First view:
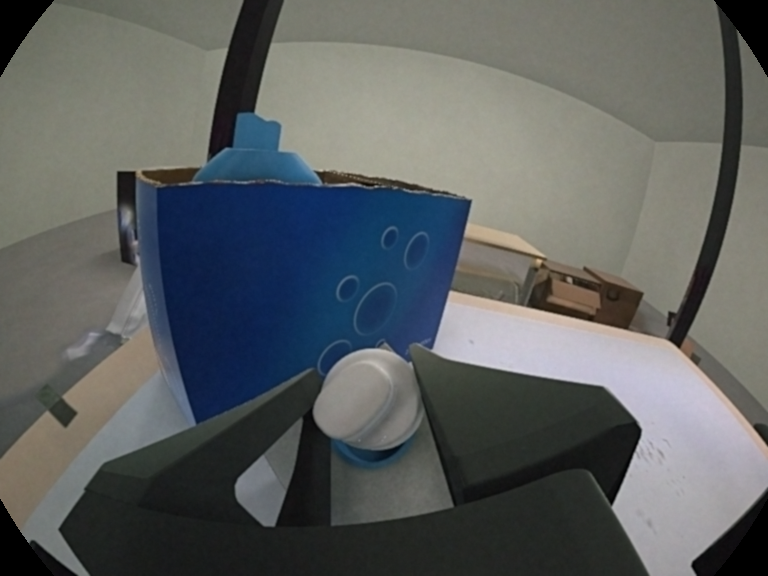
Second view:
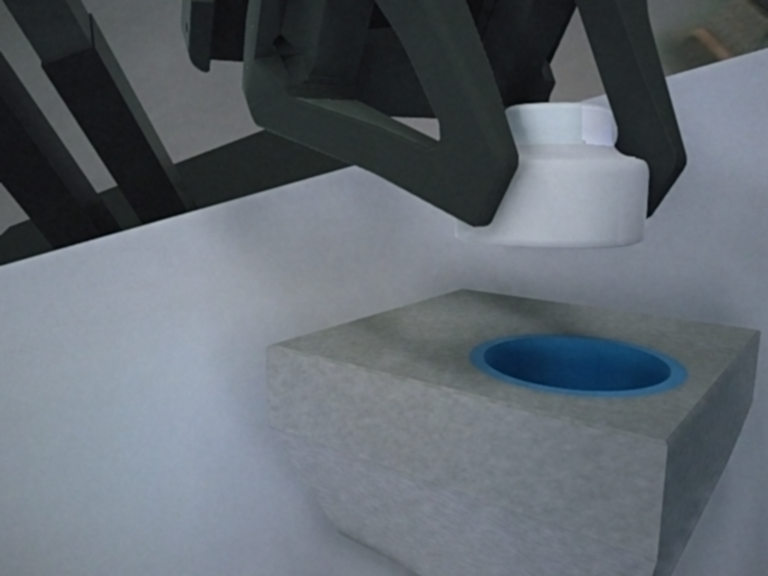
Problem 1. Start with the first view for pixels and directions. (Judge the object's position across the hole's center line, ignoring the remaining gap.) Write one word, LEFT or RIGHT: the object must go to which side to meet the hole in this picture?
LEFT
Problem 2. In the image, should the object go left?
Yes
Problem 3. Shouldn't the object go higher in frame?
No
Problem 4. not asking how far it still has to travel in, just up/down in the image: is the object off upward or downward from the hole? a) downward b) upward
b
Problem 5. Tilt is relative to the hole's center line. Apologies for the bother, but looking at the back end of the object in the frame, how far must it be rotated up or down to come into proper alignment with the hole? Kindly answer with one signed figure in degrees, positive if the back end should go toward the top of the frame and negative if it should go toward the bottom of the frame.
+2°
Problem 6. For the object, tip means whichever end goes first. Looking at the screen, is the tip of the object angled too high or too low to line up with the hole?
Too high
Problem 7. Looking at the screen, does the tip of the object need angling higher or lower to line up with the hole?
Lower
